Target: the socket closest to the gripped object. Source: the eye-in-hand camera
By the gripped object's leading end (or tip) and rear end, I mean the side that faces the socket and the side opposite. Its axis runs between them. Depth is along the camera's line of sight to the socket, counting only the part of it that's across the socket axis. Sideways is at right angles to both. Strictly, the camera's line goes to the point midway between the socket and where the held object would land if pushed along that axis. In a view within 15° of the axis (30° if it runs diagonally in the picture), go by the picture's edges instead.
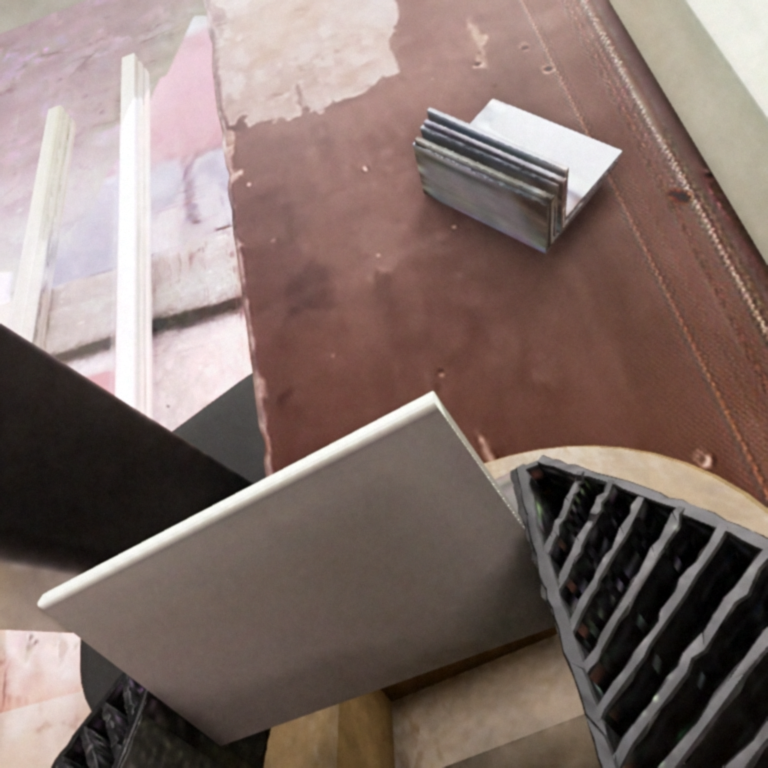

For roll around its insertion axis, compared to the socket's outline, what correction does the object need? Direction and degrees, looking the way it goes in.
Counterclockwise 6°

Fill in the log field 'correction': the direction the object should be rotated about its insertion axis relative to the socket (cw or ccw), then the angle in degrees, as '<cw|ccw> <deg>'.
ccw 6

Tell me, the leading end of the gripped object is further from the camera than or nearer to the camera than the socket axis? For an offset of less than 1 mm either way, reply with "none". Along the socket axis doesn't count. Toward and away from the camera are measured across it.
none

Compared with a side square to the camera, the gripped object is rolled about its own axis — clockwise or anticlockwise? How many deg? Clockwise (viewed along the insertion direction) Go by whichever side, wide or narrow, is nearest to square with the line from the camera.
Clockwise, 34°

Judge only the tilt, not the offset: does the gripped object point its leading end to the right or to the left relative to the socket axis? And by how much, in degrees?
Right, 3°
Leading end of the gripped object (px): (387, 601)
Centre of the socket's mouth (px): (486, 654)
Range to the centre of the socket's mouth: 11.5 cm
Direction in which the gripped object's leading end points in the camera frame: [0.54, 0.74, 0.40]
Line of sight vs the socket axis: 41°
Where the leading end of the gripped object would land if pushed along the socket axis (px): (453, 685)
